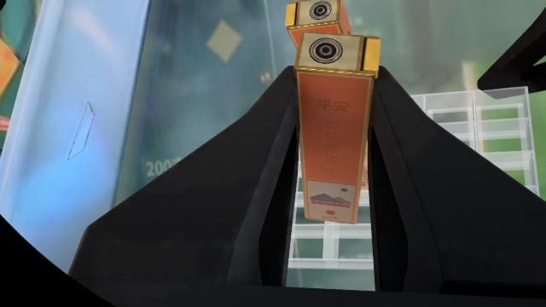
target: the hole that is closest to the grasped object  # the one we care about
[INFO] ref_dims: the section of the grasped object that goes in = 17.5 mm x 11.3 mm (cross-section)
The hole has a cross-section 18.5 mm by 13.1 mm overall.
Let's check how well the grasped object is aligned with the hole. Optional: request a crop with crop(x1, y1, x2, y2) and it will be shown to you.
crop(220, 70, 410, 260)
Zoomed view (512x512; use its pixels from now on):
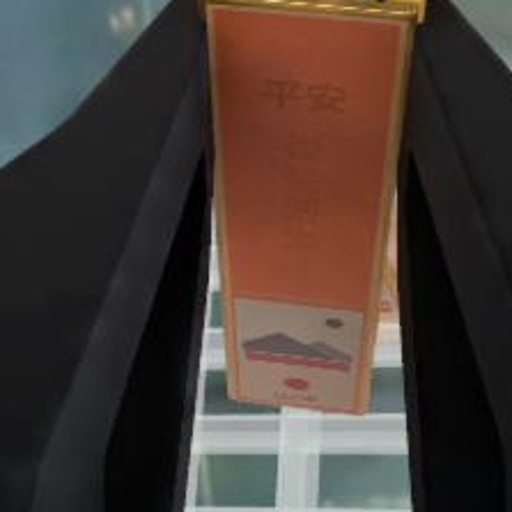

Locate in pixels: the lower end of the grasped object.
(301, 369)

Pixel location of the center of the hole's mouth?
(346, 463)

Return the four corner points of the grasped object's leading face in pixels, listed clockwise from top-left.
(239, 322), (374, 338), (365, 419), (227, 401)

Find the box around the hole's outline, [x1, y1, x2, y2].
[281, 418, 412, 509]

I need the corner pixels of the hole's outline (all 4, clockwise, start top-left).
(286, 419), (412, 418), (410, 509), (281, 507)

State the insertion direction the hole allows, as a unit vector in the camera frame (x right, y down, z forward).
[0.31, 0.41, 0.86]

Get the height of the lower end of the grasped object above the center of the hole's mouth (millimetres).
29

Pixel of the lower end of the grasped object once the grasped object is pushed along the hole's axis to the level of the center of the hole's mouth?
(345, 435)

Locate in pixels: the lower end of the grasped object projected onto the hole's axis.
(302, 400)

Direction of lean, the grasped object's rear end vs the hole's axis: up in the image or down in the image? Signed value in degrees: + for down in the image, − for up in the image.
-4

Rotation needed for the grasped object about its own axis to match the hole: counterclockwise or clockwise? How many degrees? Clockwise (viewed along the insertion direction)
4° counterclockwise

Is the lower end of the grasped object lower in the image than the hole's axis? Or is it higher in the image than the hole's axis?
Higher

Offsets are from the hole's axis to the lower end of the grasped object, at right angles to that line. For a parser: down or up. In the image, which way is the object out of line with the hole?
up

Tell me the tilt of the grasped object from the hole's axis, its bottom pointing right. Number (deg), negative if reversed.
-14

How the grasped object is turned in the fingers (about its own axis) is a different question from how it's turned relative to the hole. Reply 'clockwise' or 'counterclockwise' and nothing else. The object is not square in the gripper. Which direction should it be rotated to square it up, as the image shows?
counterclockwise

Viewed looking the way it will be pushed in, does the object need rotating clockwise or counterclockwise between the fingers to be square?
counterclockwise

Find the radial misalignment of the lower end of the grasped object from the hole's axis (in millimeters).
4
